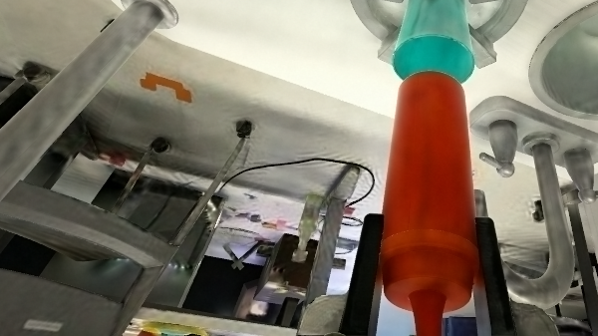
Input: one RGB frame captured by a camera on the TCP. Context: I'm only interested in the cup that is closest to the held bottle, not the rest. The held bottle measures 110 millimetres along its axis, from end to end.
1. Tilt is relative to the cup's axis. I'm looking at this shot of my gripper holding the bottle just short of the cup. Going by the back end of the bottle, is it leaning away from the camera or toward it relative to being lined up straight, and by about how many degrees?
Toward the camera, 7.3°
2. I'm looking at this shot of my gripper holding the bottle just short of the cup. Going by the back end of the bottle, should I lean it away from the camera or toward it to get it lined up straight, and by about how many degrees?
Away from the camera, 7.3°
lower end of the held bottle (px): (431, 94)
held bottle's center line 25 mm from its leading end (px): (429, 132)
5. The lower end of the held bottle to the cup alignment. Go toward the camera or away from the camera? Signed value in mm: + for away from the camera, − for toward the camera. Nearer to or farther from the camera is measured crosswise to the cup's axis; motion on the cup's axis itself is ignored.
6.0
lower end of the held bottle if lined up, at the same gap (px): (430, 101)
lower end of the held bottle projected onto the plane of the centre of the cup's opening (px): (433, 58)
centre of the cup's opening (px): (433, 65)
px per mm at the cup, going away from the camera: 1.2
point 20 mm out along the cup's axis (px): (431, 92)
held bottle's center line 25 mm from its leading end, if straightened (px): (428, 136)
